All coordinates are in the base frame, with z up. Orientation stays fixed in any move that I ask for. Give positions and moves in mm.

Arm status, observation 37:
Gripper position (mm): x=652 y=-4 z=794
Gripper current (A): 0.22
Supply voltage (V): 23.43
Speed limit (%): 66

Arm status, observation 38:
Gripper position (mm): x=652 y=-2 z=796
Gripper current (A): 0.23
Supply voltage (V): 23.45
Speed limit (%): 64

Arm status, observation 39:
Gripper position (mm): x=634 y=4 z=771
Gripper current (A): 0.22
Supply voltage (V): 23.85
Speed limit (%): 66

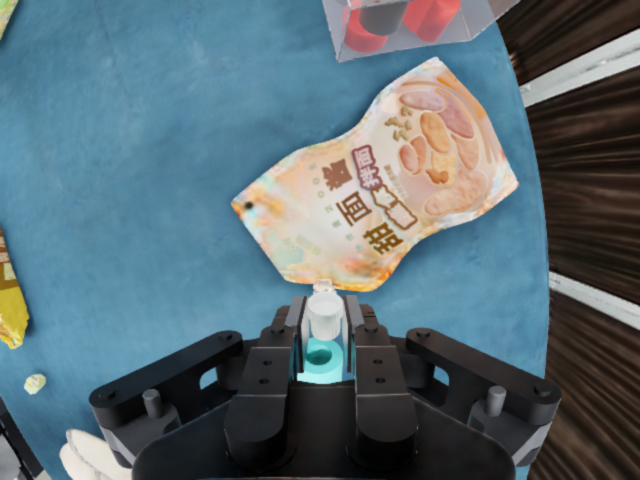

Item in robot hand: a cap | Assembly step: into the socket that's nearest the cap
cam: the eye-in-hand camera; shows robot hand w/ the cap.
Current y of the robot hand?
4
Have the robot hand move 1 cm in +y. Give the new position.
x=634 y=14 z=771
